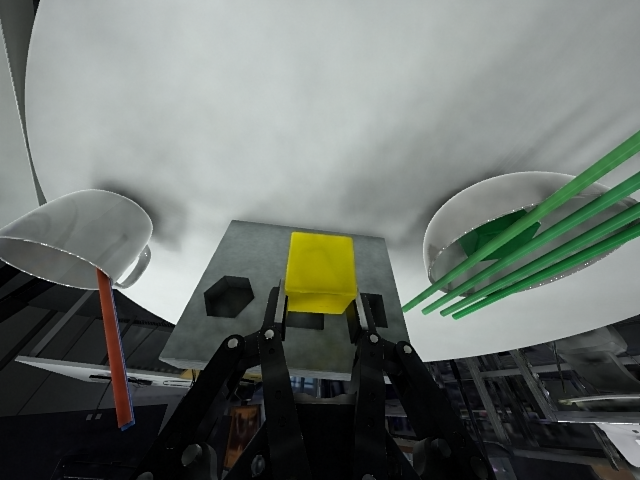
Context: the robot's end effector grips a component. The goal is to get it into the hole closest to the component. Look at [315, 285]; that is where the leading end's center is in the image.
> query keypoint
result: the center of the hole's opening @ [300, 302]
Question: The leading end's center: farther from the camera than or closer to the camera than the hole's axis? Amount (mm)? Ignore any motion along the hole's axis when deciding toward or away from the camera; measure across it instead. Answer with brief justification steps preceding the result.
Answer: Leading end at [315, 285], hole at [300, 302]
Gap along the axis ≈ 30.0 mm
Pushed straight in, it lands at [312, 299]
Its miss has a component of 4.1 px farther from the camera
Scale that way ≈ 0.91 px/mm
Offset = 4.1 / 0.91 = 4.5 mm
So: 4.5 mm farther
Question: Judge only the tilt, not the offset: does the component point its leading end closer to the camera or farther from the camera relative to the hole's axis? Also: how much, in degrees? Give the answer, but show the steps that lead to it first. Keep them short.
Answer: Leading end at [315, 285]
30 mm back along its center line: [318, 271]
If it were straight, that would be at [318, 267]
The difference has a component of 3.8 px closer to the camera
At about 1.02 px/mm, that's 3.8 / 1.02 = 3.7 mm
Its rear end leans asin(3.7 / 30) = 7° that way, so its leading end points farther from the camera
So: 7° farther
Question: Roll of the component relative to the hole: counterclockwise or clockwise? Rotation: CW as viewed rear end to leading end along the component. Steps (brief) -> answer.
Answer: Across its leading end, its midline runs from [288, 284] to [340, 287]
Matched to the hole, that would run from [288, 283] to [340, 288]
So it's rolled about 2° counterclockwise
So: counterclockwise
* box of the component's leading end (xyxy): [285, 260, 341, 314]
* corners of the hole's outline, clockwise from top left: [280, 278], [325, 282], [323, 330], [270, 325]
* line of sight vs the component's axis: 22°
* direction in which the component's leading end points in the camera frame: [-0.12, 0.57, 0.81]
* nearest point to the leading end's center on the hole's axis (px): [301, 288]
